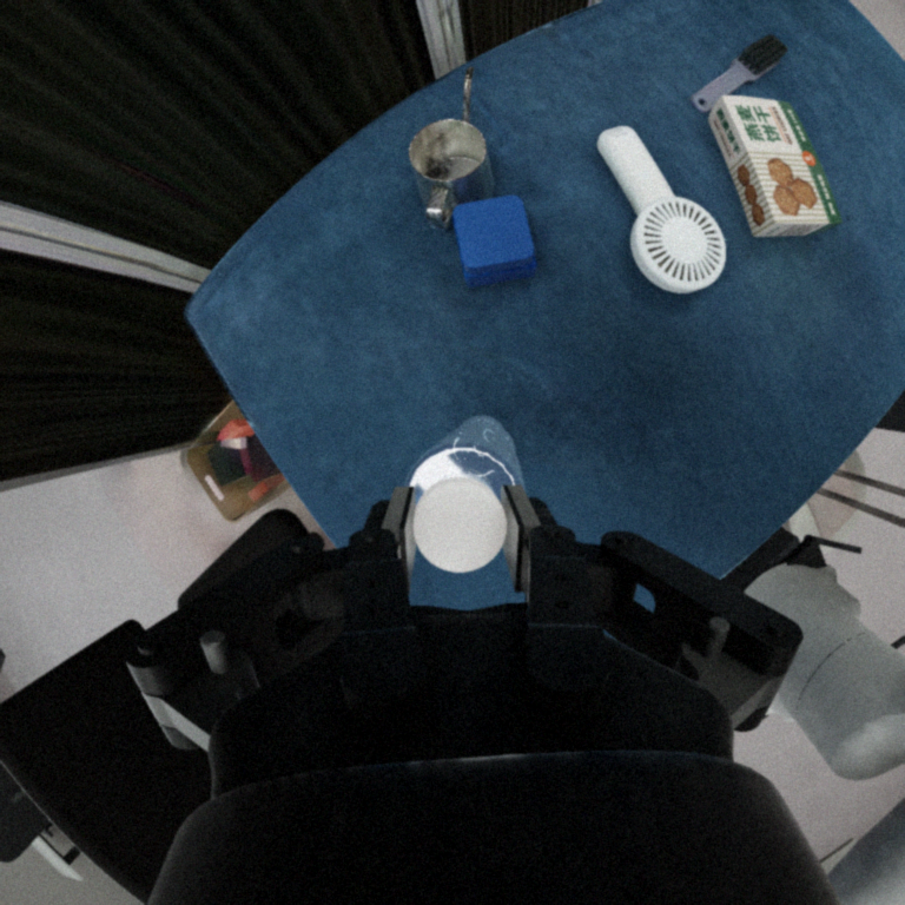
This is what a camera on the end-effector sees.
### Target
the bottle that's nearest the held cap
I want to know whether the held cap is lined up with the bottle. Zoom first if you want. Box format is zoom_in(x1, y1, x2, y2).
zoom_in(340, 360, 530, 550)
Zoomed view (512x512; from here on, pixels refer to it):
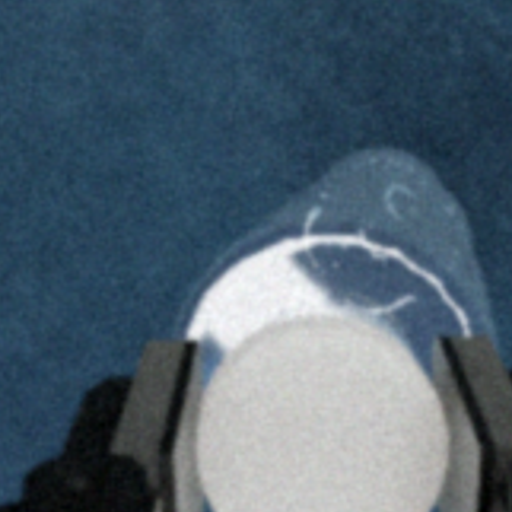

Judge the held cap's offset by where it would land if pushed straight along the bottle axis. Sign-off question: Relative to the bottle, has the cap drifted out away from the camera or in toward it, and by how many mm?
In toward the camera, 5.0 mm

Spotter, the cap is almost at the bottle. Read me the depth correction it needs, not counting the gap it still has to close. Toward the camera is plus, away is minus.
-5.0 mm

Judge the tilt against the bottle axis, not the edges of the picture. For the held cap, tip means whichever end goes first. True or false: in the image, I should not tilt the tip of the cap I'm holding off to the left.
True

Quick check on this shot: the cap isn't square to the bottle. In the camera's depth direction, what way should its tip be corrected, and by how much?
Toward the camera, 10°
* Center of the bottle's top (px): (327, 402)
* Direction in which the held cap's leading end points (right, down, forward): [-0.02, 0.00, 1.00]
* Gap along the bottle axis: 32.0 mm
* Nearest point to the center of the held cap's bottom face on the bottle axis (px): (305, 465)
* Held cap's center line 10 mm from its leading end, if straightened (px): (310, 455)
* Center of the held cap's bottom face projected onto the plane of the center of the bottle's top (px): (339, 374)
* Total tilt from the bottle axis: 12 degrees
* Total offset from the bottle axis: 5.0 mm
